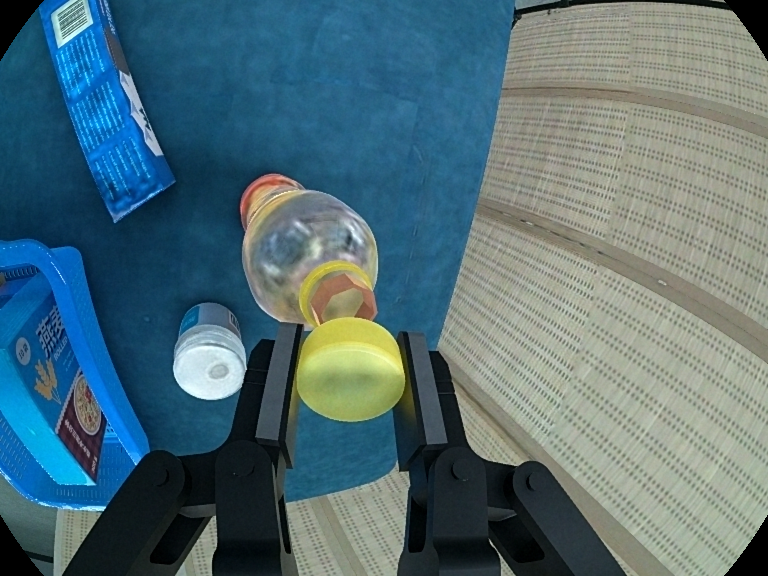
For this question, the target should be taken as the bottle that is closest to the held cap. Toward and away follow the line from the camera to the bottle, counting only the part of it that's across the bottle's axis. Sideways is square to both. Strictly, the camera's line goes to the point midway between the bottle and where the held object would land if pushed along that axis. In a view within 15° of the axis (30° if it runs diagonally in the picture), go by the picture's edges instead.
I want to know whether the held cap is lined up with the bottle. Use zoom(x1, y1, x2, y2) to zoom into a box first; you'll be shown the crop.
zoom(210, 220, 450, 460)
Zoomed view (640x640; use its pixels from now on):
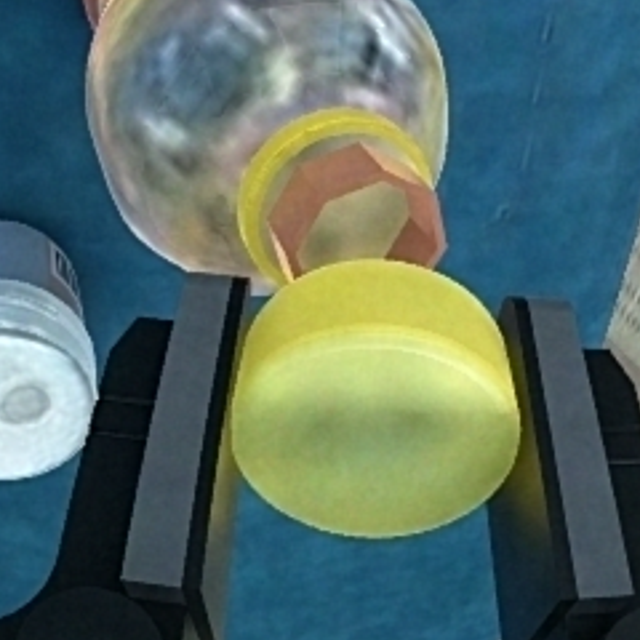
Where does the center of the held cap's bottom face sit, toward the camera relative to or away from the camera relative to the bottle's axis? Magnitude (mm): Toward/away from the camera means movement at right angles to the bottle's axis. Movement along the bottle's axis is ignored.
Toward, 4 mm
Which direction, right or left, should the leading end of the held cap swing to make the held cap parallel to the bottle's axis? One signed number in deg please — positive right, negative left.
-19
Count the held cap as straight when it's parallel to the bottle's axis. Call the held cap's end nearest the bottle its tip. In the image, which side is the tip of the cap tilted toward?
Right
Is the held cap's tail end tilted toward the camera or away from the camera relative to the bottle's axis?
Toward
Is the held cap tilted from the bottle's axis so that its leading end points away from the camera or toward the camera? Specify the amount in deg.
Away, 11 deg
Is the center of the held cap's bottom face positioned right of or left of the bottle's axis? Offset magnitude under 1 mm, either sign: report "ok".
Left
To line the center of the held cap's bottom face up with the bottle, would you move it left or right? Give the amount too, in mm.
Right, 8 mm
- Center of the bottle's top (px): [369, 250]
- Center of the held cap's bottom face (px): [374, 365]
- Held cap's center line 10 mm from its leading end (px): [374, 426]
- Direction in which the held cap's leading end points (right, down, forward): [-0.09, -0.44, 0.89]
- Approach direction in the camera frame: [-0.45, -0.42, 0.78]
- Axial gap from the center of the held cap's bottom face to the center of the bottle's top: 23 mm
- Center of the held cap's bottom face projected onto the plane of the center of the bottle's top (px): [310, 261]
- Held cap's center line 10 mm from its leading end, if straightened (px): [411, 422]
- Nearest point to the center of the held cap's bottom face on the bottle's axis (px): [443, 349]
